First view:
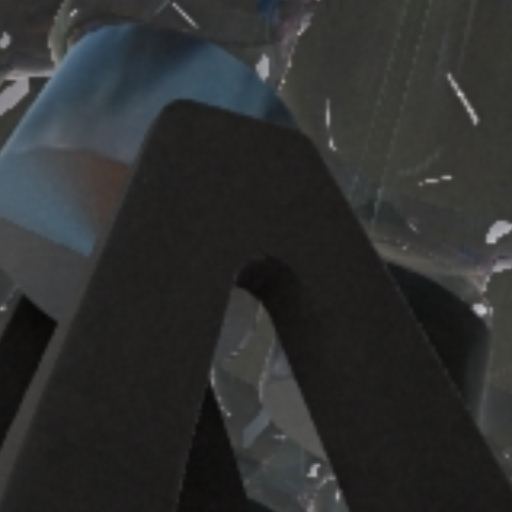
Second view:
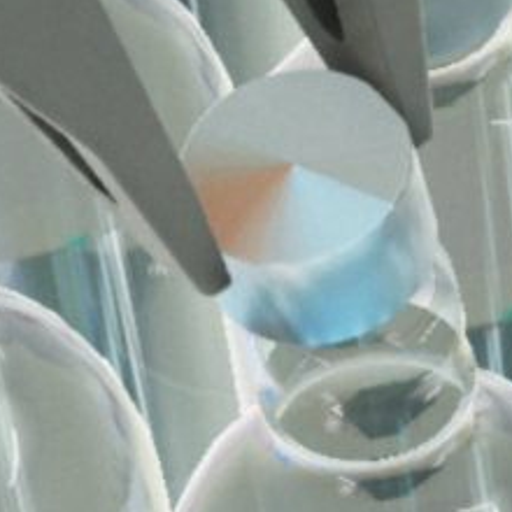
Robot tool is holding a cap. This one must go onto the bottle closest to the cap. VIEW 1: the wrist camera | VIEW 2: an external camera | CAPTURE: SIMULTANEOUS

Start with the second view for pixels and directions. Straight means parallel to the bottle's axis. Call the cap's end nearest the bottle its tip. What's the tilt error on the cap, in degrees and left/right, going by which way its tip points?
5° right
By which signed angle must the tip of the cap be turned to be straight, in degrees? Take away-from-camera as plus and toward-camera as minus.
-9°
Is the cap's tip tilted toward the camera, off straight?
No.
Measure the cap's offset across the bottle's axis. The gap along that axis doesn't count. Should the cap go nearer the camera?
Yes
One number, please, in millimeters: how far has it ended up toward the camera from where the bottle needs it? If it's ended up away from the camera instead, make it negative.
-3.4 mm
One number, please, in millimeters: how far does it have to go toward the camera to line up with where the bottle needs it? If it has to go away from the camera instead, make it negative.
+3.4 mm
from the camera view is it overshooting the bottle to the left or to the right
to the left
